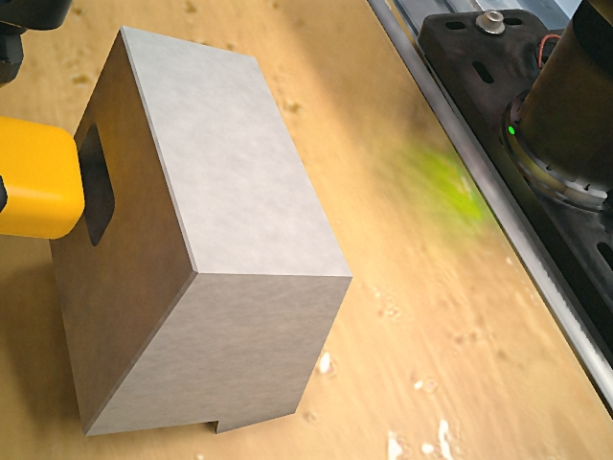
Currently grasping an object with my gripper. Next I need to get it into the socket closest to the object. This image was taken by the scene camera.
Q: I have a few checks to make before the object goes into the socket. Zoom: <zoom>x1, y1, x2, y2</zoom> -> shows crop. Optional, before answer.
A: <zoom>0, 80, 240, 320</zoom>
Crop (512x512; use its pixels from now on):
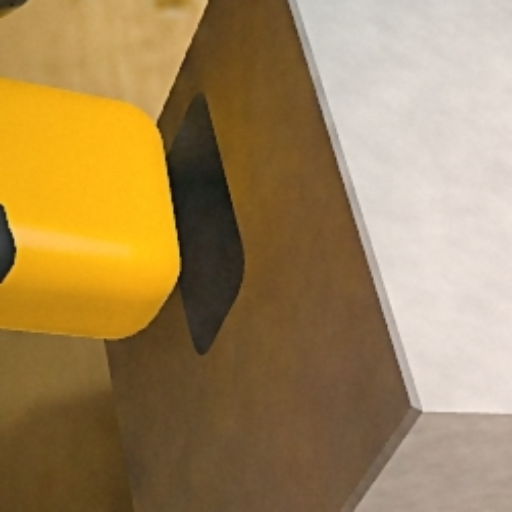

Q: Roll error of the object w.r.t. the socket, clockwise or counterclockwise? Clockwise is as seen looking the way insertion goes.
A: Clockwise

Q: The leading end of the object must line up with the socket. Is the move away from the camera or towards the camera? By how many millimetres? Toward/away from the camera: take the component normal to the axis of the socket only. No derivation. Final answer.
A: Away, 0.3 mm

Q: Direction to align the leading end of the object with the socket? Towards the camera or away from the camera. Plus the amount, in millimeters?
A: Away, 0.3 mm

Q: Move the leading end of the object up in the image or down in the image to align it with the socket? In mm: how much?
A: Up, 0.8 mm

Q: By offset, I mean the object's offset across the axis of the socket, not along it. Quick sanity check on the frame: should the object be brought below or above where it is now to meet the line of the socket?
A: Above

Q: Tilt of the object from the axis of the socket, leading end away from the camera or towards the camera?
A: Away

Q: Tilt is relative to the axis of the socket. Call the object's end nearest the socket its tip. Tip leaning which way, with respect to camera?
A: Away from the camera.

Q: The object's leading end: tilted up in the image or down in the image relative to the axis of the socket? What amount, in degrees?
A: Down, 3°

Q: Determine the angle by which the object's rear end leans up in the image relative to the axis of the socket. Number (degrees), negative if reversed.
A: +3

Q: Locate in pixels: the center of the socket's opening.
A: [199, 222]

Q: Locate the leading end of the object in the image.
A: [159, 225]

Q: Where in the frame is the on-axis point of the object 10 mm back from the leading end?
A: [80, 213]

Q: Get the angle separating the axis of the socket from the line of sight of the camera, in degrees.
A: 71°

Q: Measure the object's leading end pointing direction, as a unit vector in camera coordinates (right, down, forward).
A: [0.78, 0.11, 0.62]

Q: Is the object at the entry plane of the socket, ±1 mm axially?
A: No

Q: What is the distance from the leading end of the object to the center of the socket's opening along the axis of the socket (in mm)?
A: 5.2 mm

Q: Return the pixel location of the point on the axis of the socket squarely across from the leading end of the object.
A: [159, 218]

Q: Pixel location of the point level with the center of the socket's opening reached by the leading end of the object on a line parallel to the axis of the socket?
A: [199, 228]

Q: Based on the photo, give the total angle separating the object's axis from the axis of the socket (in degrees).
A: 3°
